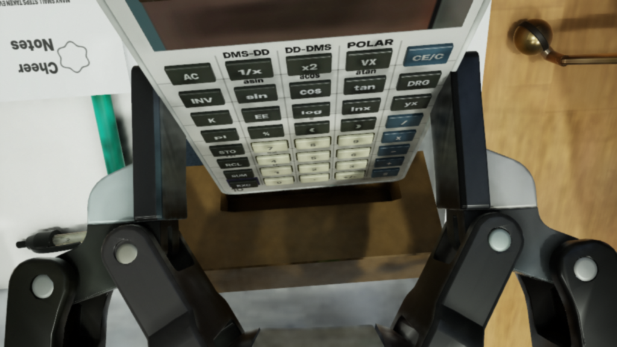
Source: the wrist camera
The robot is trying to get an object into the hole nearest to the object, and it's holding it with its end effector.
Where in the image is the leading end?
(312, 175)
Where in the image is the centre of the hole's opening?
(310, 190)
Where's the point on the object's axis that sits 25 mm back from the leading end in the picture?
(310, 150)
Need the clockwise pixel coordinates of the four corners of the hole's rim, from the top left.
(221, 179), (395, 168), (402, 200), (220, 213)
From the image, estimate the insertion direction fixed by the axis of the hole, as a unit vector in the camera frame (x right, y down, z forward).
[0.01, 0.52, 0.85]
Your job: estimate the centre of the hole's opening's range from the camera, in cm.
19.4 cm
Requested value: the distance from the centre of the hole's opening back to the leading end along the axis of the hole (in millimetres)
12.1
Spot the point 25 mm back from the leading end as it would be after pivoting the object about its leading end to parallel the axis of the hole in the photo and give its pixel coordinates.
(312, 138)
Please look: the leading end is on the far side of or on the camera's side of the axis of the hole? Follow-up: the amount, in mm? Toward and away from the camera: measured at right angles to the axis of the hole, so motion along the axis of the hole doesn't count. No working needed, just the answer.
0.3 mm to the camera's side
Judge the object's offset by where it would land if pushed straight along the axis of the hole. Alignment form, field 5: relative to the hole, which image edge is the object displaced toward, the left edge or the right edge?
Right edge
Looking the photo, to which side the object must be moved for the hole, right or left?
Left
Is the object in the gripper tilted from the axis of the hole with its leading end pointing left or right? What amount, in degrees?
1 degree right
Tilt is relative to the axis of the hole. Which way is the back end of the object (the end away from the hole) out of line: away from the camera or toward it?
Toward it
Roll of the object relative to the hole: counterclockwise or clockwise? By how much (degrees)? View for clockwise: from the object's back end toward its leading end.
0 degrees
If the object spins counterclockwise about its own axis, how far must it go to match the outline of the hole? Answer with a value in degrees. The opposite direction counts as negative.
0
